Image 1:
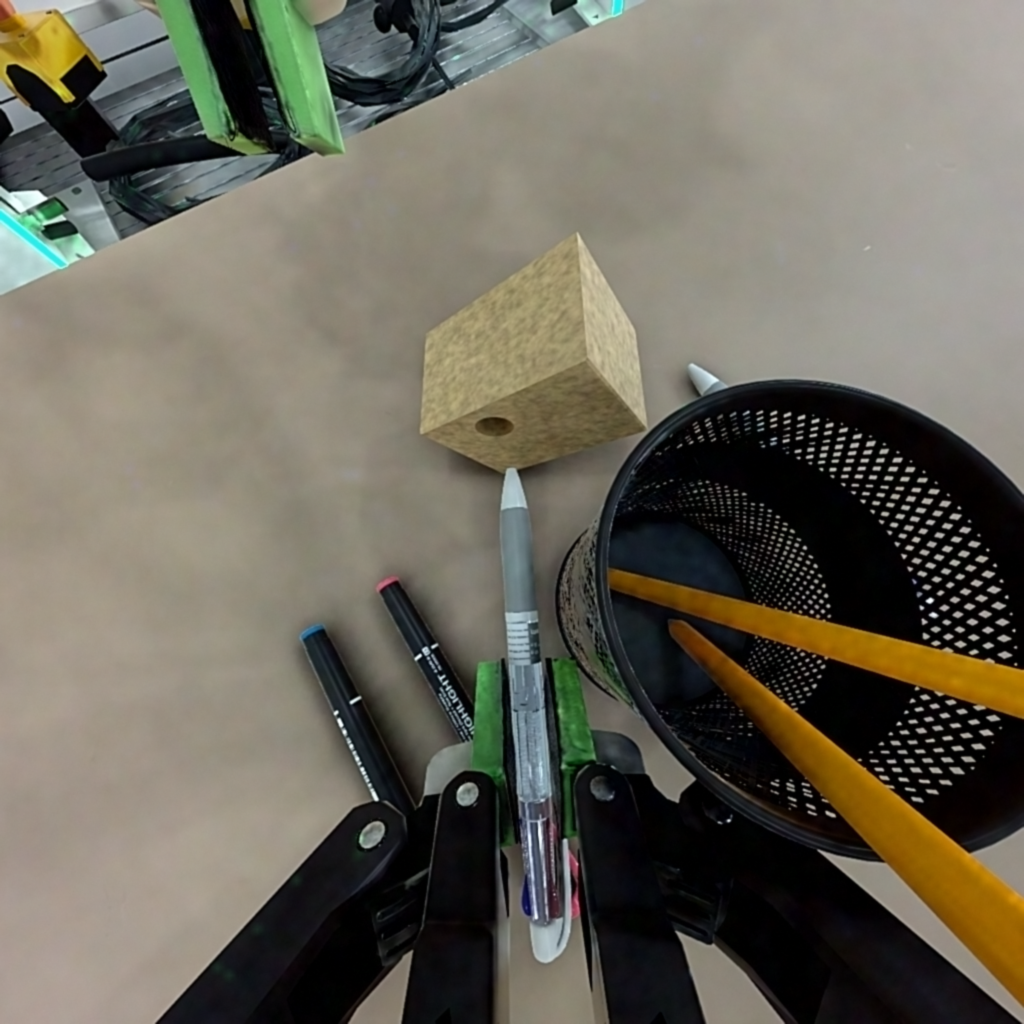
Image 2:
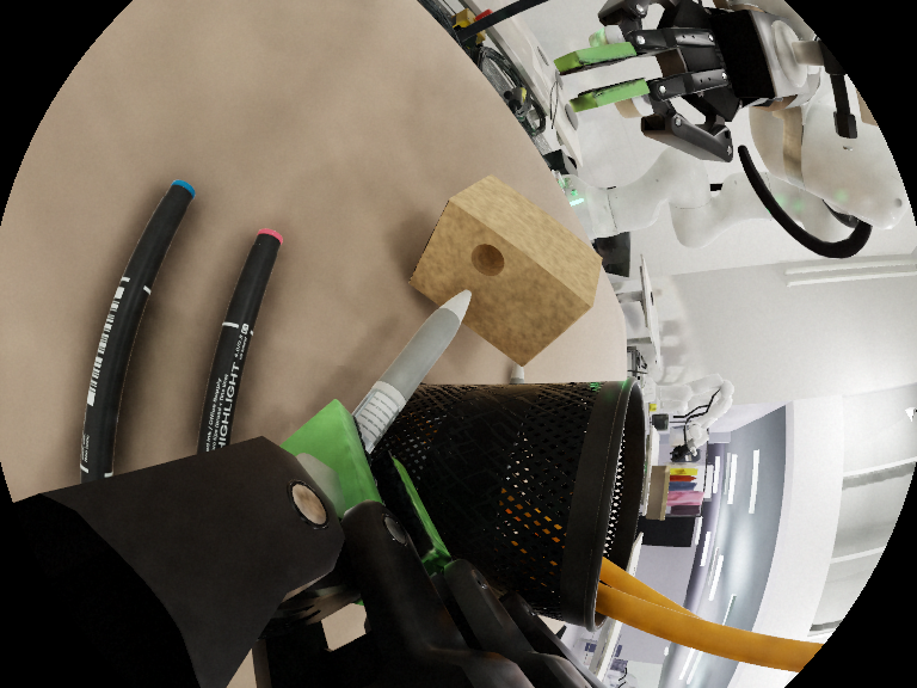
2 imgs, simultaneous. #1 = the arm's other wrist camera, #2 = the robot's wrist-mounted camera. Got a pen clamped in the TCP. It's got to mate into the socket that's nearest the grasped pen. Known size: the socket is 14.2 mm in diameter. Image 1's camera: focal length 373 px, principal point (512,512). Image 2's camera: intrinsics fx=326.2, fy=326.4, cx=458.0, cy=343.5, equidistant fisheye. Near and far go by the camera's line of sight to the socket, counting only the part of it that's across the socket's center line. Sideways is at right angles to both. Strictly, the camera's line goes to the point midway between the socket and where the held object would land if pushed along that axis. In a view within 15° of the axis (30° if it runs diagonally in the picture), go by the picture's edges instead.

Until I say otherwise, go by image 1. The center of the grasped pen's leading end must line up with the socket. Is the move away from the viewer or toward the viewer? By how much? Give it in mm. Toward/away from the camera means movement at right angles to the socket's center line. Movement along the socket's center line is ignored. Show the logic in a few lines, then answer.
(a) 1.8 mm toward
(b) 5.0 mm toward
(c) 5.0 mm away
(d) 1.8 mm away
Image 1: leading end at (511,468), socket at (494,427)
Image 2: leading end at (467,293), socket at (487,260)
Let g be the gap along the axis, d the offset away from image 1's camera, and s the offset to the right in image 1
s ≈ 6.0 mm
In image 1 it looks 14.8 mm out along the axis: 0.87 g + 0.49 d - 0.01 s = 14.8
In image 2 it looks 2.3 mm across the axis (right is positive): -0.55 d + 0.84 s = 2.3
Solving: g = 14.3 mm, d = 5.0 mm
So: b
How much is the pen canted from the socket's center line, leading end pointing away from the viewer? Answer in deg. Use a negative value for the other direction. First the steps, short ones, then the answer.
If it were straight, the pen would be seen about 67° from end-on
It's seen about 71° from end-on
Its tail end leans 71 - 67 = 4° away from the viewer, so its leading end points toward the viewer
So: -4
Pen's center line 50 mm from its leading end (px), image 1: (520,610)
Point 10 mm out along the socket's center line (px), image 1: (494,452)
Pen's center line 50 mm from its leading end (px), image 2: (391,392)
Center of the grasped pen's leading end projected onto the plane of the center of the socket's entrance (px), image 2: (482,275)
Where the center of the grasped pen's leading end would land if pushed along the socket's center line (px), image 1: (510,433)
